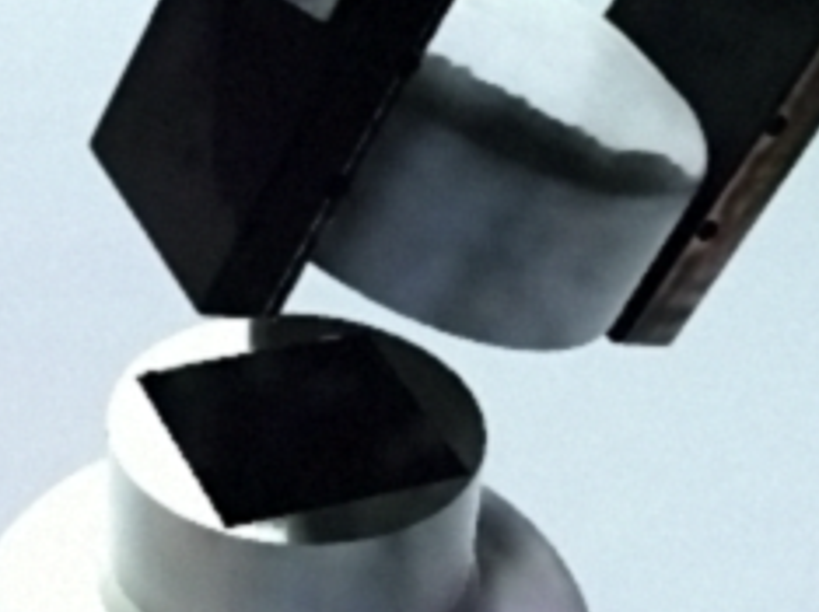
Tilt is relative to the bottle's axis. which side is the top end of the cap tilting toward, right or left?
right
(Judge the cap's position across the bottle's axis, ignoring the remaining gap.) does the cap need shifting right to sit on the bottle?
no
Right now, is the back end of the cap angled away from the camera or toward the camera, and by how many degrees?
Away from the camera, 4 degrees
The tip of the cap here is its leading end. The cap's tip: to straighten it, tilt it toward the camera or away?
Away, by 4°.
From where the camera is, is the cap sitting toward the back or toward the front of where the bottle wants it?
back
